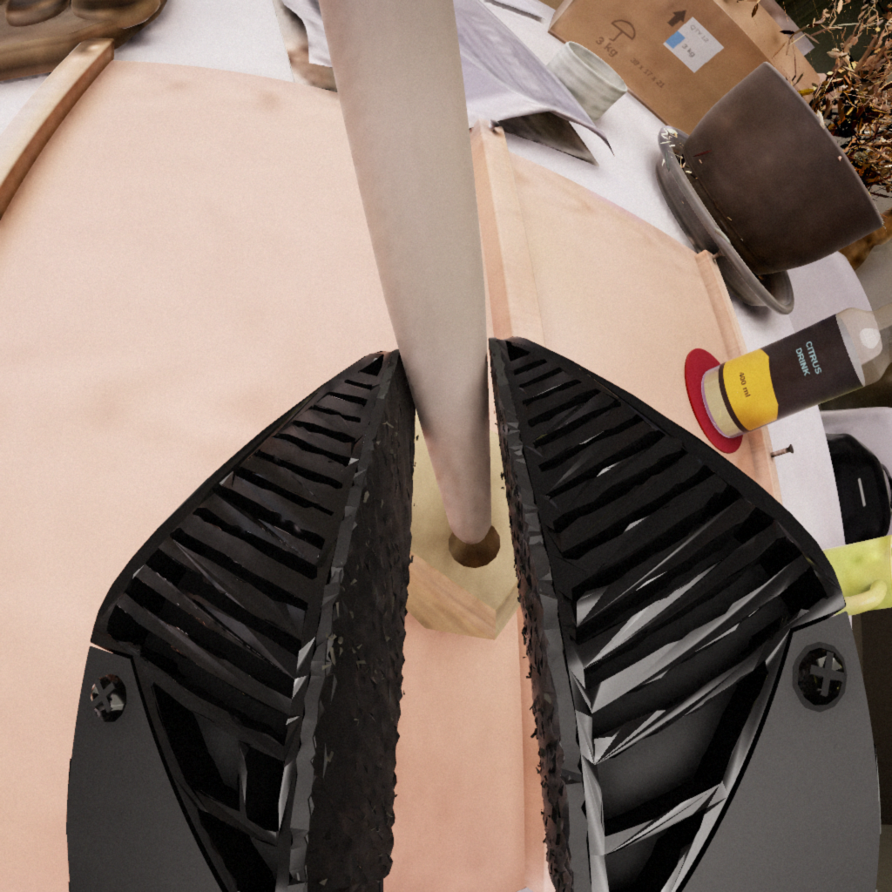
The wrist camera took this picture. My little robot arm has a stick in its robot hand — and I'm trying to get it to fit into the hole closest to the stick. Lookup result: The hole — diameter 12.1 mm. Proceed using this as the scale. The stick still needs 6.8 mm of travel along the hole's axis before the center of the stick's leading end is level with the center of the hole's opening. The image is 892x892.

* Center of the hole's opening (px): x=474, y=543
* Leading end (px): x=472, y=531
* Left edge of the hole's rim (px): x=448, y=546
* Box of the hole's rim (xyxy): [448, 519, 500, 567]
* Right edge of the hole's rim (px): x=500, y=540
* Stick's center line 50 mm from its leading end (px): x=443, y=343
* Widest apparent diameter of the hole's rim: 52 px
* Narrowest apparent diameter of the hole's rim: 48 px
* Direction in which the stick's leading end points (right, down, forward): [0.12, 0.65, 0.75]
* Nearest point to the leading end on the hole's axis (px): x=473, y=532
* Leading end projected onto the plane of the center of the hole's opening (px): x=473, y=542

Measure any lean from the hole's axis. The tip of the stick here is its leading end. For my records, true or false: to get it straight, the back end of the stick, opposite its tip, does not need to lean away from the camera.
True

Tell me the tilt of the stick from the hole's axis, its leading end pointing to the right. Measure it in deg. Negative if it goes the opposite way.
1.0

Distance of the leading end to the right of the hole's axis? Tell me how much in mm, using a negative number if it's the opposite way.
-0.2

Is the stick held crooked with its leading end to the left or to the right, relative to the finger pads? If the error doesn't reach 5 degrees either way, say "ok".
ok

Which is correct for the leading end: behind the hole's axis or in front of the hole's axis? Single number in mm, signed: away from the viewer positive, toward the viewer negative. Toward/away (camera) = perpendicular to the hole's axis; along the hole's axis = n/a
0.2

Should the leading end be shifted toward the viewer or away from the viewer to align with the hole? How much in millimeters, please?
Toward, 0.2 mm
